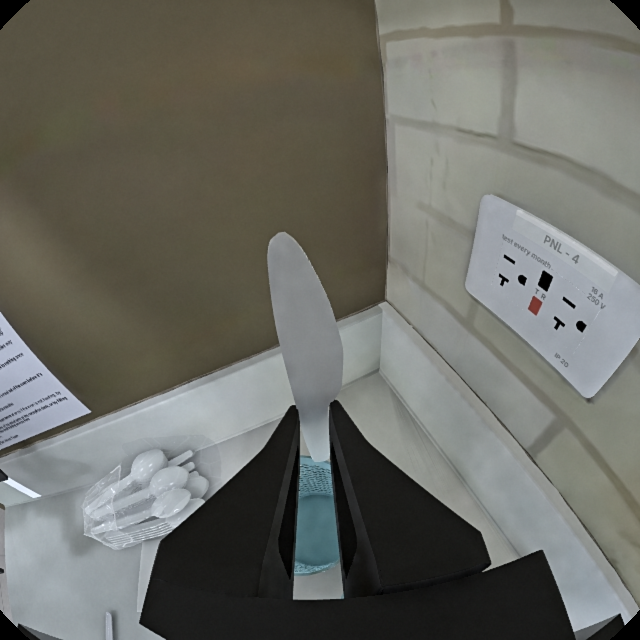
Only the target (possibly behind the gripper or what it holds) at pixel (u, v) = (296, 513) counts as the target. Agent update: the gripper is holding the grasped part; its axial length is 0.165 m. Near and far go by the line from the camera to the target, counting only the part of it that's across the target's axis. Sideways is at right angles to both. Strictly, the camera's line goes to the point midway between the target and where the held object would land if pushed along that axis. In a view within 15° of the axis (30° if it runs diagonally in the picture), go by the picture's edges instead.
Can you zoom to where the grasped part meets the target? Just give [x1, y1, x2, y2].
[170, 320, 450, 600]
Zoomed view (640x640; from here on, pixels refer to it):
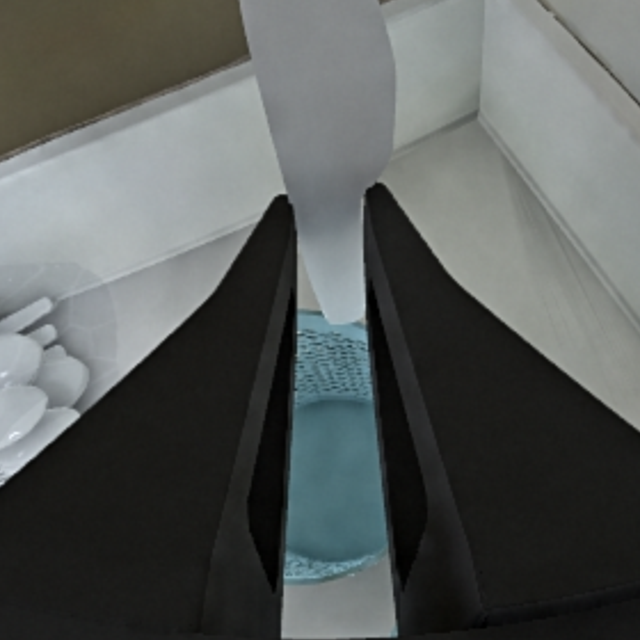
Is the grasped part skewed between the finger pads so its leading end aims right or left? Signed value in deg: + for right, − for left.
2
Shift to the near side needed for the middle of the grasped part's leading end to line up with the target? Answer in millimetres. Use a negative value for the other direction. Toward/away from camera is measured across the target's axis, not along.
16.3
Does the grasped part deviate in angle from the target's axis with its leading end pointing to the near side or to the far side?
far side
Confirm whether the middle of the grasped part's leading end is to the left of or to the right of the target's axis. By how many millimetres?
right, 33.6 mm
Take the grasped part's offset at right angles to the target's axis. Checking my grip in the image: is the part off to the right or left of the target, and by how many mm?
Right, 33.6 mm
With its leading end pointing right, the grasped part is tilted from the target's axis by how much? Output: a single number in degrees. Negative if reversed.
-1
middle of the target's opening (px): [290, 442]
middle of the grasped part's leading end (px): [345, 320]
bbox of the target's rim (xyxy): [154, 314, 437, 579]
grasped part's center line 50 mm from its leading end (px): [340, 271]
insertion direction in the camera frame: [0.11, 0.72, 0.69]
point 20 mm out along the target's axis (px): [277, 432]
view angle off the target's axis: 14 deg
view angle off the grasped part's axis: 13 deg
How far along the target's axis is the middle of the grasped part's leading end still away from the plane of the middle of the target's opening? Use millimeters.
Unclear when looking along the axis: probably 8 to 31 mm. A look from the side would settle it.
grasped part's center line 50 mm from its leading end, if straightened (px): [320, 246]
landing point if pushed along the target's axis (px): [355, 347]
